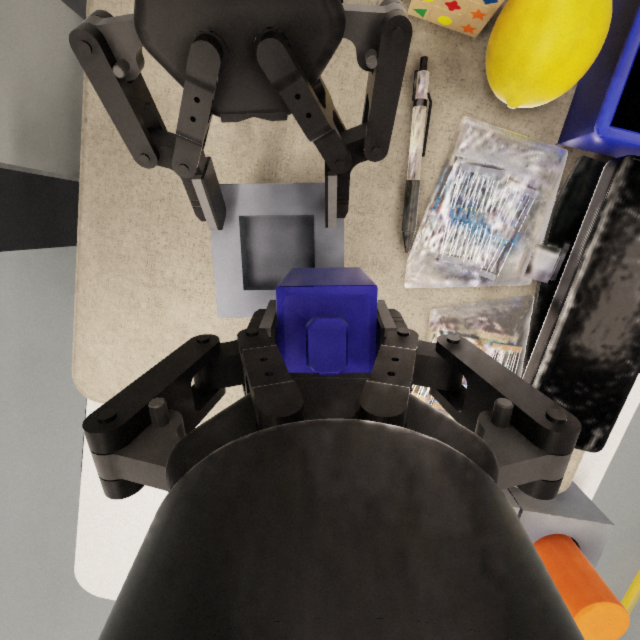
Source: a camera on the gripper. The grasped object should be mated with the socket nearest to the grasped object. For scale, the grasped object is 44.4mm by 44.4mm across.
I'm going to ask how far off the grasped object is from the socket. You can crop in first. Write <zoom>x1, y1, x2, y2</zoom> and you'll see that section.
<zoom>210, 140, 500, 430</zoom>
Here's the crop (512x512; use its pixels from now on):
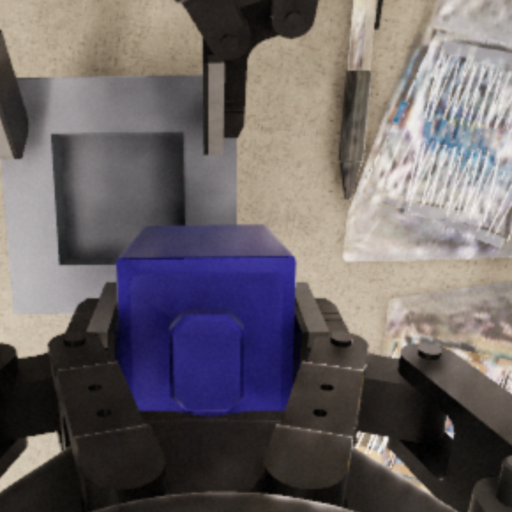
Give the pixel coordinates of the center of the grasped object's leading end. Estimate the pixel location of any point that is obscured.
(205, 285)
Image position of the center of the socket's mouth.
(119, 200)
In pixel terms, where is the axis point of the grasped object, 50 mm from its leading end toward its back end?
(206, 318)
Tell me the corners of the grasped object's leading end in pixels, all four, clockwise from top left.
(143, 225), (266, 224), (265, 343), (147, 344)
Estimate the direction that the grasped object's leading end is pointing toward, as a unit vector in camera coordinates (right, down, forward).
[0.01, -0.24, 0.97]
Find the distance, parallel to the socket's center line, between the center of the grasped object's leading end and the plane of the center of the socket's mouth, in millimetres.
Unclear when looking along the axis: roughly 0 to 23 mm. A side view would help.
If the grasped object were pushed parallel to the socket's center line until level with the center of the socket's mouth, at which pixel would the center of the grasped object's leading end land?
(206, 278)
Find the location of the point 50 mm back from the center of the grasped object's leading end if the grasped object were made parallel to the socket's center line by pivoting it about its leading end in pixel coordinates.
(203, 319)
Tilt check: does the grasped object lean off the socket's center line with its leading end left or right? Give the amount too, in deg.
left, 1°
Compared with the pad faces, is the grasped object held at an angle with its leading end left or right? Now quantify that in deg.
right, 1°
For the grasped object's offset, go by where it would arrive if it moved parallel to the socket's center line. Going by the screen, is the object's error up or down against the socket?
The error is down on the screen.
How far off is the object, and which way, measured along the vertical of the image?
30 mm toward the bottom
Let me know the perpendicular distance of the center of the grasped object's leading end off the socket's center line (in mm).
44 mm
